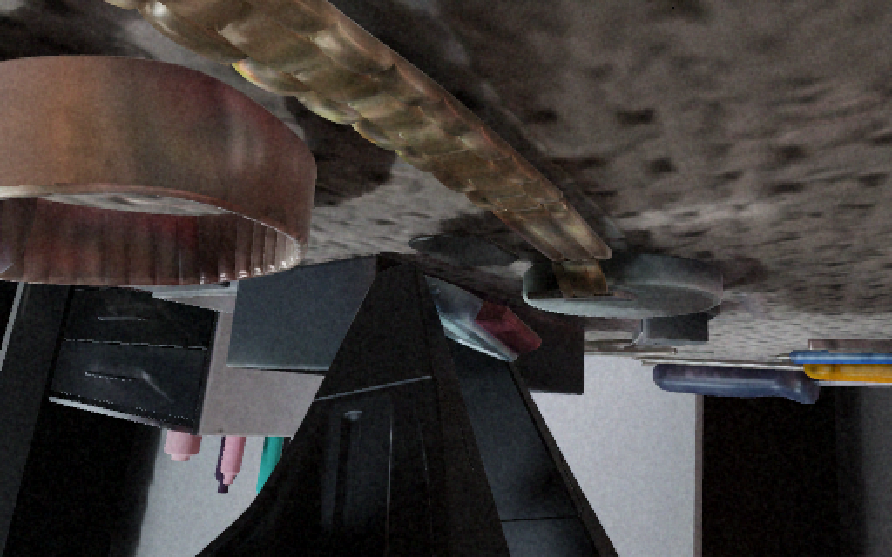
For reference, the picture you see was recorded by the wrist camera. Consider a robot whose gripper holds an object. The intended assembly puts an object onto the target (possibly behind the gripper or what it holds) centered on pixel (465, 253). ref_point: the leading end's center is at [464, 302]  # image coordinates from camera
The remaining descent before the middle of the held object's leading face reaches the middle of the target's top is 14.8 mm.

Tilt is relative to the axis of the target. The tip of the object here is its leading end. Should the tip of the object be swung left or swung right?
It should be swung left.
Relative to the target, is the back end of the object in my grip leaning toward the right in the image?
No
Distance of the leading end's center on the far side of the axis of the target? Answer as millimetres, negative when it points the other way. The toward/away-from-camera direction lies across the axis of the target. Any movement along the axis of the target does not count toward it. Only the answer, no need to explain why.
-7.6
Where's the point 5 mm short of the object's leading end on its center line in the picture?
[455, 320]
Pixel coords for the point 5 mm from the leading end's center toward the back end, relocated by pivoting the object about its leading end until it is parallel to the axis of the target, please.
[462, 322]
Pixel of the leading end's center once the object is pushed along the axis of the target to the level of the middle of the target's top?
[467, 245]
